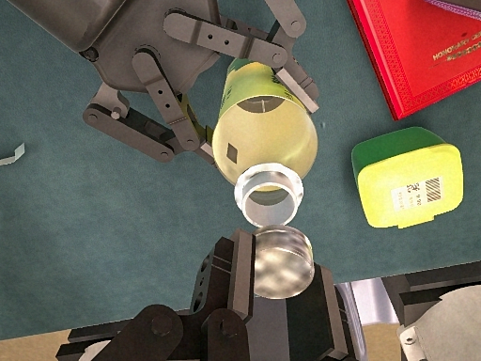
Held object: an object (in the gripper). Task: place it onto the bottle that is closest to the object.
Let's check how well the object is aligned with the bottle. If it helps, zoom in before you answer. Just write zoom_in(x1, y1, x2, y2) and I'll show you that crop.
zoom_in(210, 150, 370, 310)
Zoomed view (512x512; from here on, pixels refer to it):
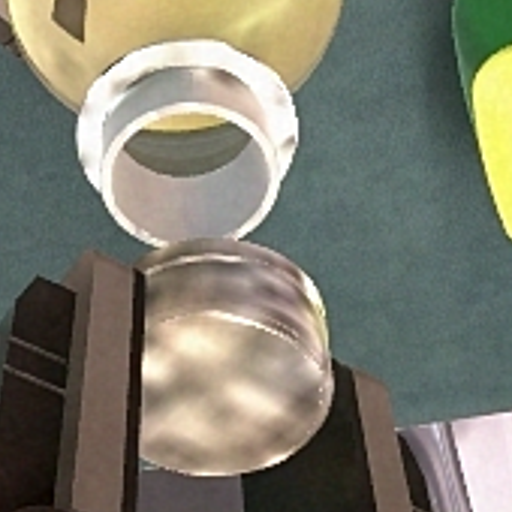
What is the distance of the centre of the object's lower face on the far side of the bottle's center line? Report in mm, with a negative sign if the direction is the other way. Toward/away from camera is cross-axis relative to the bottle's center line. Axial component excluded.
6
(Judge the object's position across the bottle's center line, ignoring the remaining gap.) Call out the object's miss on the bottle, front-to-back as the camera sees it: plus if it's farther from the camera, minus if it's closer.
+6 mm
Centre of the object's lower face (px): (210, 326)
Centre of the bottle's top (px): (190, 181)
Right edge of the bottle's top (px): (281, 173)
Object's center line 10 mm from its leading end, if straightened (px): (216, 384)
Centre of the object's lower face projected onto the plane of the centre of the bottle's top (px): (199, 215)
